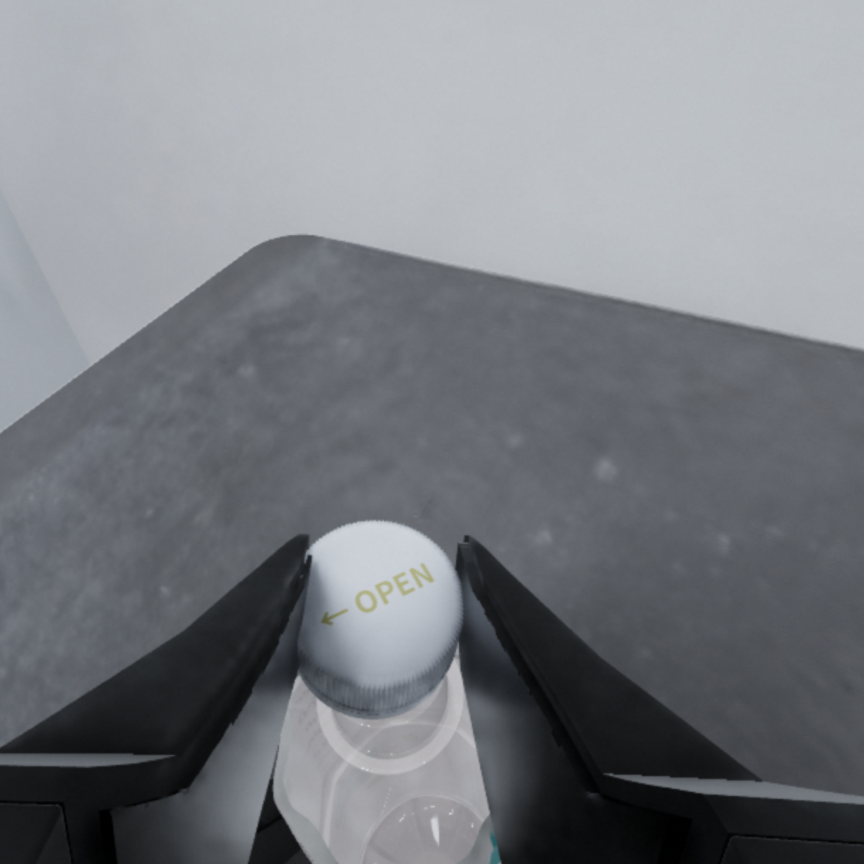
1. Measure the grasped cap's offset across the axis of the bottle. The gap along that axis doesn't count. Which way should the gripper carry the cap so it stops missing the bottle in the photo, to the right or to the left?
It should carry it to the right.
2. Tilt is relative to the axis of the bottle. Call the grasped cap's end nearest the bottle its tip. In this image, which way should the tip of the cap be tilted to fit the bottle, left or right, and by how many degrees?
Right, 8 degrees
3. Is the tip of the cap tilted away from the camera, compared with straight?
Yes
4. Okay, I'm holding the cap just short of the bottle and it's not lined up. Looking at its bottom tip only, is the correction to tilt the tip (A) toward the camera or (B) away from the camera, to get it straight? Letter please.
A
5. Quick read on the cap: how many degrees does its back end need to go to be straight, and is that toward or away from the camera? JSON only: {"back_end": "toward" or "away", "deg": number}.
{"back_end": "away", "deg": 6}
